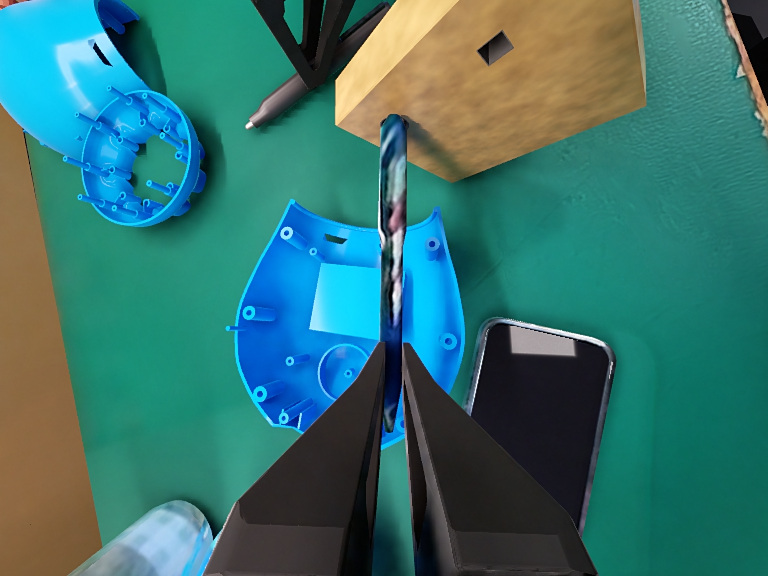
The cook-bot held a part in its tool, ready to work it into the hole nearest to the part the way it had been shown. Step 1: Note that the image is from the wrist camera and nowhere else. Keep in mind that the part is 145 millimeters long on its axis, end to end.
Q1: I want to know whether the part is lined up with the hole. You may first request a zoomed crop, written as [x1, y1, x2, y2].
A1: [320, 50, 470, 200]
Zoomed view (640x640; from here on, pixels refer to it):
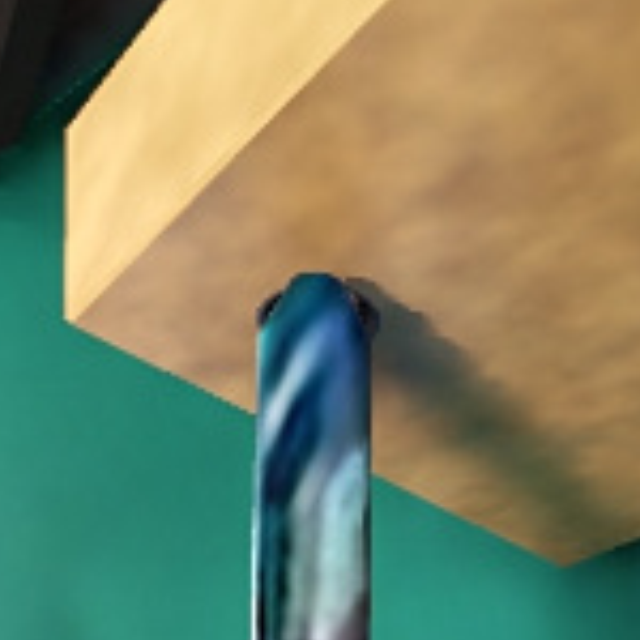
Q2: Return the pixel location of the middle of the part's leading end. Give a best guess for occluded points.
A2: (316, 285)
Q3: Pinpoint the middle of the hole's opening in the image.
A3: (318, 321)
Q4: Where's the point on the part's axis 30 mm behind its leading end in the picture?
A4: (312, 575)
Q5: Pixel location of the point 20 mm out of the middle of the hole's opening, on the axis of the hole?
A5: (319, 496)
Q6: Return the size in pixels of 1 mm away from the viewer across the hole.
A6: 6.0
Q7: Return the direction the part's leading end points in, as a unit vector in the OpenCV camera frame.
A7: [0.01, -1.00, -0.04]
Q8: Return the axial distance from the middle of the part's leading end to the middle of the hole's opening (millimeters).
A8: 1.9 mm
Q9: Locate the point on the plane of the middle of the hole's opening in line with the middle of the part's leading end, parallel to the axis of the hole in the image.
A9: (316, 267)
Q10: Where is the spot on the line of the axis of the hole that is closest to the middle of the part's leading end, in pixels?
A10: (318, 338)
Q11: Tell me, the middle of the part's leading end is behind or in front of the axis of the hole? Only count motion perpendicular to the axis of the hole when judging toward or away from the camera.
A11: In front
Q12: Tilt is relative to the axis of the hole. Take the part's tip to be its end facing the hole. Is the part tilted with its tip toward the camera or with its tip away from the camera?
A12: It's tilted 3° with its tip toward the camera.
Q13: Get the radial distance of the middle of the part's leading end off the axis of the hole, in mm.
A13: 8.4 mm
